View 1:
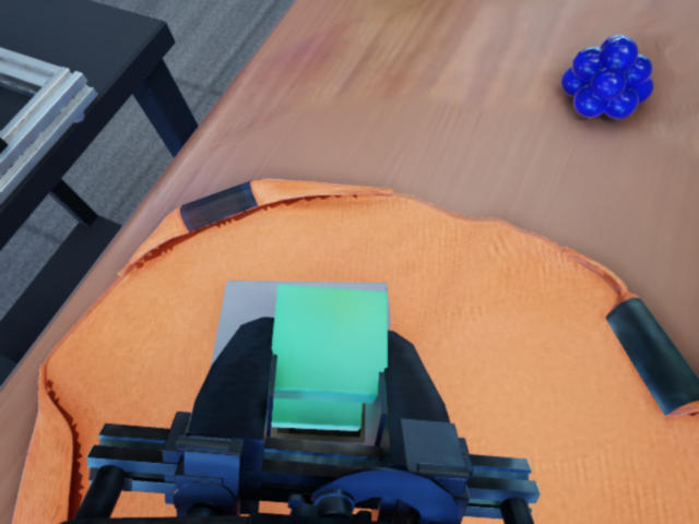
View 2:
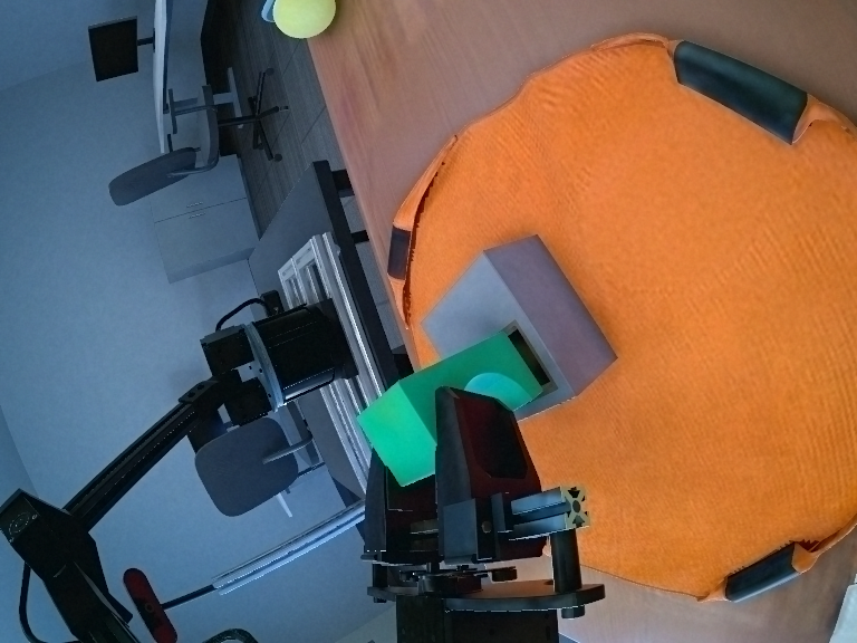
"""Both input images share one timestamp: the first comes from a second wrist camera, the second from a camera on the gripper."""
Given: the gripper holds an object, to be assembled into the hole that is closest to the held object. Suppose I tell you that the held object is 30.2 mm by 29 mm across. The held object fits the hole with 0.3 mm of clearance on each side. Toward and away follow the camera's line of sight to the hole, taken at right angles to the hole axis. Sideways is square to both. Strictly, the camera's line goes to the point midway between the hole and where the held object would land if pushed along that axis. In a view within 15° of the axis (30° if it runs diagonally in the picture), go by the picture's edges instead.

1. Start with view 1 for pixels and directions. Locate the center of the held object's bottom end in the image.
x=317, y=388
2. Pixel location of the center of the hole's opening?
x=321, y=394
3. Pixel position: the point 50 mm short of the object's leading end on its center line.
x=328, y=348
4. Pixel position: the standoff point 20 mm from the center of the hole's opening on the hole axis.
x=312, y=381
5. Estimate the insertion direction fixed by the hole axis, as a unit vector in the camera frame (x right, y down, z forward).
[0.11, 0.45, 0.88]
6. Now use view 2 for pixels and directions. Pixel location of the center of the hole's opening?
x=513, y=368
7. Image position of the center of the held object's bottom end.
x=499, y=377
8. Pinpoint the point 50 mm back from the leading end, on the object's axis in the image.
x=419, y=427
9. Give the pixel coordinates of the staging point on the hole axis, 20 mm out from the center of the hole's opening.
x=481, y=388
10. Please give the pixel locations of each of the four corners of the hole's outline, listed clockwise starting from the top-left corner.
x=477, y=353, x=515, y=324, x=553, y=386, x=510, y=407
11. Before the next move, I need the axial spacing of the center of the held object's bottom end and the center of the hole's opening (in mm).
8.8 mm
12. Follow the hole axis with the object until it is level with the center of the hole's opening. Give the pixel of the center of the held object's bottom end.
x=512, y=368
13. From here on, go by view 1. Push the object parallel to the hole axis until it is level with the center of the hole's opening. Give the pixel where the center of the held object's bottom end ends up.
x=321, y=393
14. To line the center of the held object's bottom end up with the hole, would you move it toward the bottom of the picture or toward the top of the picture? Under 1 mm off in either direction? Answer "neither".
neither
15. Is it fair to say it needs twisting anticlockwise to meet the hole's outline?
No
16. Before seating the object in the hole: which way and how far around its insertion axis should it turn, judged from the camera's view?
clockwise 2°
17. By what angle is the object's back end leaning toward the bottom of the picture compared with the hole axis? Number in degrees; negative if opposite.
1
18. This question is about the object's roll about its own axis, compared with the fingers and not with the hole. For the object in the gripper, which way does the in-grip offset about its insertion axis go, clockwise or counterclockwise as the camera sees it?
counterclockwise
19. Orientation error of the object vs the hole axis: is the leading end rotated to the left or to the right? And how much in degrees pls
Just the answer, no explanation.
Left, 13°
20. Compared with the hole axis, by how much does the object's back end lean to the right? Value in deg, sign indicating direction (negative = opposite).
13
